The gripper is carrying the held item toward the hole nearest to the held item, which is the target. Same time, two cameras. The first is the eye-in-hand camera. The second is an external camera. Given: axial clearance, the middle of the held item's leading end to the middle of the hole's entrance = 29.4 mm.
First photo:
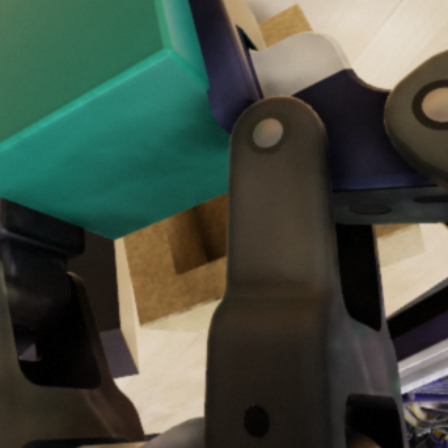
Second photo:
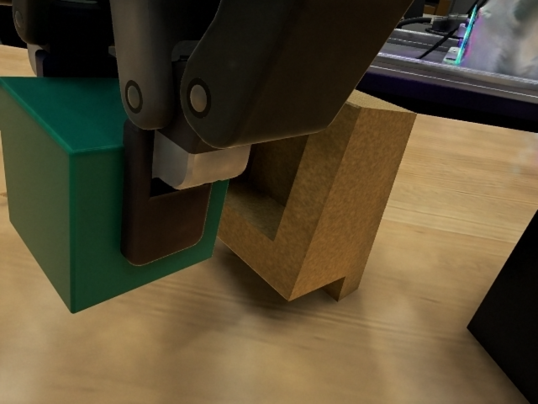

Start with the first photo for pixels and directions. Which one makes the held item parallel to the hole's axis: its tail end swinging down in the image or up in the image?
down
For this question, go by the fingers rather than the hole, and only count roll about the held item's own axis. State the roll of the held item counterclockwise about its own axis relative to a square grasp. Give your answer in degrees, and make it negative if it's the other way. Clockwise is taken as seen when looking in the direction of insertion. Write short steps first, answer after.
Across its leading end, its midline runs from [106, 158] to [261, 80]
Square in the fingers, that would run from [106, 158] to [261, 79]
So it's rolled about 1° clockwise
So: -1
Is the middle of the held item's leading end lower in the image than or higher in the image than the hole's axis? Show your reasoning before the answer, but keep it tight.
Leading end at [178, 121], hole at [226, 165]
Gap along the axis ≈ 29.4 mm
Pushed straight in, it lands at [223, 159]
Its miss has a component of 6.3 px up in the image
Scale that way ≈ 3.3 px/mm
Offset = 6.3 / 3.3 = 1.9 mm
So: higher
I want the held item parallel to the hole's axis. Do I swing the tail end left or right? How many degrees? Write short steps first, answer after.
Leading end at [178, 121]
30 mm back along its center line: [98, 58]
If it were straight, that would be at [108, 63]
The difference has a component of 11.4 px left
At about 4.49 px/mm, that's 11.4 / 4.49 = 2.5 mm
Its tail end leans asin(2.5 / 30) = 5° that way, so its leading end points right
So: 5° right
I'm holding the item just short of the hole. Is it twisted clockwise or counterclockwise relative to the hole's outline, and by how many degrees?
Clockwise, 3 degrees.
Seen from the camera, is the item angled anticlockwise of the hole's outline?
No
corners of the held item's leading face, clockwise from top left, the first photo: [99, 90], [237, 12], [292, 167], [114, 241]
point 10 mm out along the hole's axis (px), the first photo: [213, 154]
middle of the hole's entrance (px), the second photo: [249, 158]
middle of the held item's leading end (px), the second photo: [182, 167]
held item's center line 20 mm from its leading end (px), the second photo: [125, 177]
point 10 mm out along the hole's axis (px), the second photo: [229, 159]
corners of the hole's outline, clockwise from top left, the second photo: [226, 78], [313, 120], [273, 243], [202, 185]
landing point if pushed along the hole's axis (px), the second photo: [248, 163]
